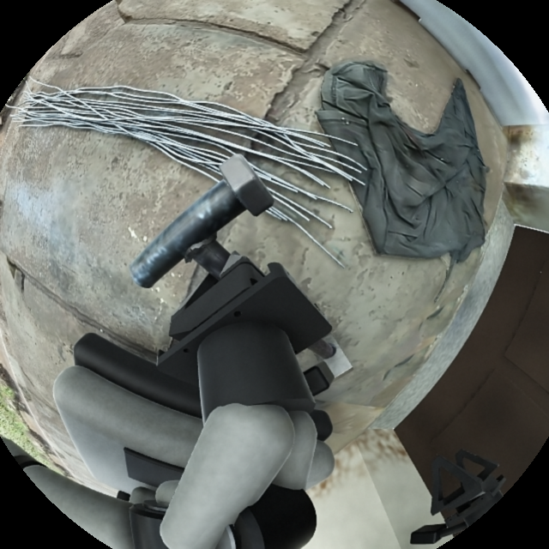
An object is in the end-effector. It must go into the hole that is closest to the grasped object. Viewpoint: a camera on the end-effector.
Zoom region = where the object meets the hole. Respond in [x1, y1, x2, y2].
[270, 280, 370, 380]
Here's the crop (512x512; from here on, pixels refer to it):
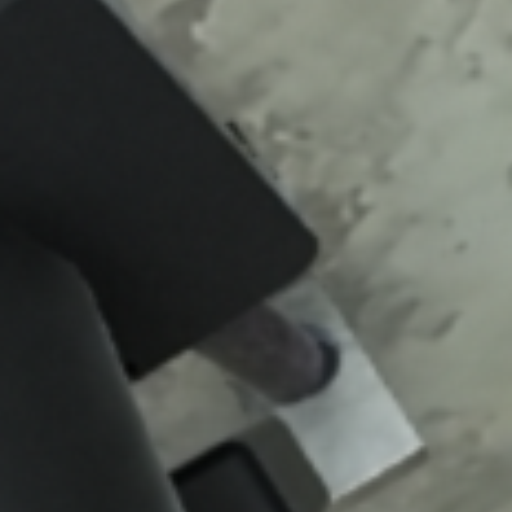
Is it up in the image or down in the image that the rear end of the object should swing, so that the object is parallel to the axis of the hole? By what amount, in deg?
down, 3°
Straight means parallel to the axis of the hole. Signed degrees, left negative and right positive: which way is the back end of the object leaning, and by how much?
-9°
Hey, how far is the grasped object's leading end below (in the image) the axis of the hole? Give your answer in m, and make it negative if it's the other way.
0.0032
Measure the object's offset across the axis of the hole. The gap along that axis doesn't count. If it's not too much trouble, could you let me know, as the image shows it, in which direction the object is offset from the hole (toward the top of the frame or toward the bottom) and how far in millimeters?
Toward the bottom of the frame, 3.2 mm
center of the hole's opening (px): (299, 360)
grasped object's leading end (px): (287, 369)
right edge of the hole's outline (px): (338, 352)
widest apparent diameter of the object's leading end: 78 px
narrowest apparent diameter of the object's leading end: 67 px
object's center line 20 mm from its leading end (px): (264, 350)
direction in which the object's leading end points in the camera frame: [0.55, 0.57, 0.61]
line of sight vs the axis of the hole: 21°
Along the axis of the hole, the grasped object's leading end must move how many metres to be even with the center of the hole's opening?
Can't tell exactly from this far: about 0.0000 to 0.0190 m. A closer look would help.
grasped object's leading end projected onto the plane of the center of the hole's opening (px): (289, 371)
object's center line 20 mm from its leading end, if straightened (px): (274, 351)
